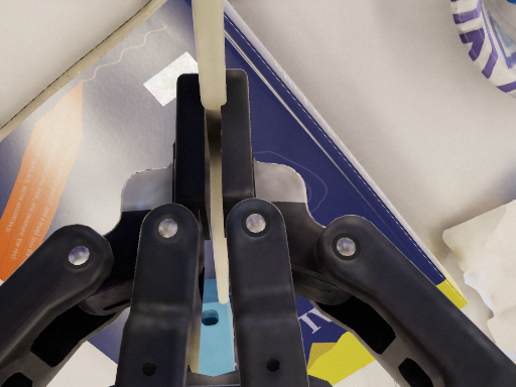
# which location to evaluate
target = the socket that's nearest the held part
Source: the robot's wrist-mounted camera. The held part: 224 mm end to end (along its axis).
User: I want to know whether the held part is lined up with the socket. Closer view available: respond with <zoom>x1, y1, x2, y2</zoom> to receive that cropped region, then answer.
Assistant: <zoom>170, 260, 280, 370</zoom>
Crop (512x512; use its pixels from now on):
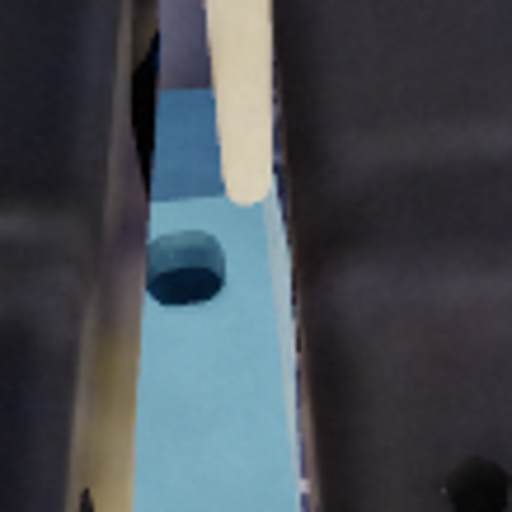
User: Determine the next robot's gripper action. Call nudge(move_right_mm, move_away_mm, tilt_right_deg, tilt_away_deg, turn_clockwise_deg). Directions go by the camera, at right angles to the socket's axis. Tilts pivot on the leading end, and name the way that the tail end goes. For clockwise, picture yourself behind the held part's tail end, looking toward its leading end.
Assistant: nudge(-6.5, 2.0, 1, -1, 0)
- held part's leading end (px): (248, 189)
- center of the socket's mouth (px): (184, 268)
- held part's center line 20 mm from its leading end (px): (243, 113)
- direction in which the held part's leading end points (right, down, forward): [-0.03, 0.49, 0.87]
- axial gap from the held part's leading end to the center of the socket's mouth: 32 mm
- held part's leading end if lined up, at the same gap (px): (178, 171)
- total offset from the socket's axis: 7 mm
